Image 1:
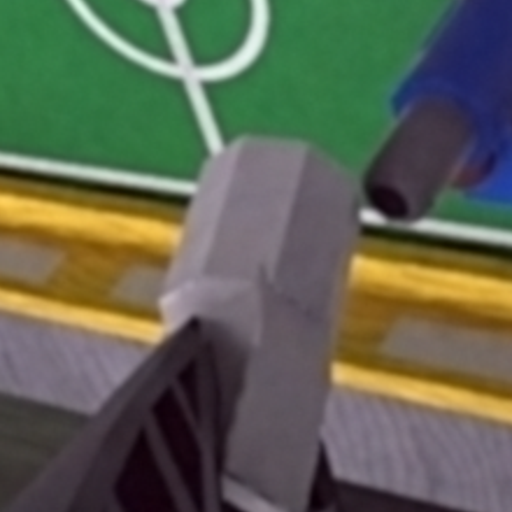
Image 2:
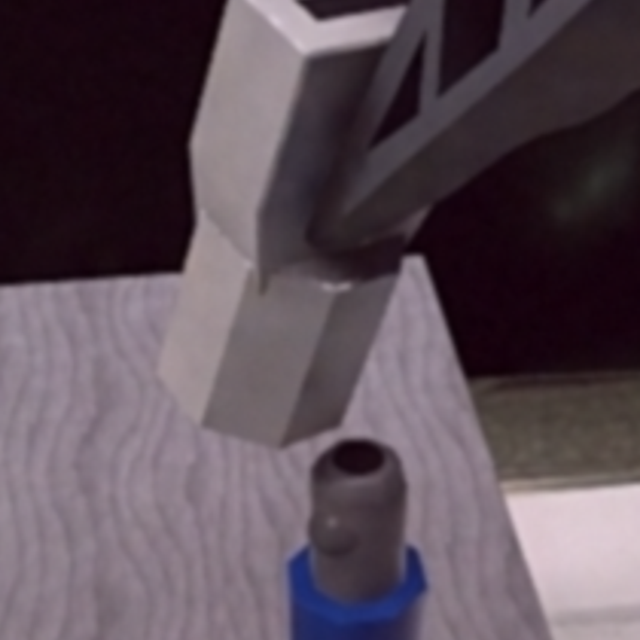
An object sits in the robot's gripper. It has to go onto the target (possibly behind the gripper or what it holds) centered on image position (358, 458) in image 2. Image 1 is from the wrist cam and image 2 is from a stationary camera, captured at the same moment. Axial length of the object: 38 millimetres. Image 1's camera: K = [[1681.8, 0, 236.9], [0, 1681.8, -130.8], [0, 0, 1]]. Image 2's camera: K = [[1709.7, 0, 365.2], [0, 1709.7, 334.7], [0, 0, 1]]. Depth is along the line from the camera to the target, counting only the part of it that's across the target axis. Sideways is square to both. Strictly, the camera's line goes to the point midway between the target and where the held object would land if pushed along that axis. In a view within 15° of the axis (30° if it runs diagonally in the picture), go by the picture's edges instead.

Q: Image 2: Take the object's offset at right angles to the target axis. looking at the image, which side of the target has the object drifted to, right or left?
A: left
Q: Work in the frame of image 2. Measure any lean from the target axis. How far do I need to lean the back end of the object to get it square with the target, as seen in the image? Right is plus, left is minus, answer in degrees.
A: -15.1°
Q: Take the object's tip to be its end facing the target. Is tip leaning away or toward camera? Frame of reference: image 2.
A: away
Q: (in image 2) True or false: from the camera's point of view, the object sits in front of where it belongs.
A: False
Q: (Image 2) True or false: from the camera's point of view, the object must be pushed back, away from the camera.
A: False
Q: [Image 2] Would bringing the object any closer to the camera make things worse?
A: No
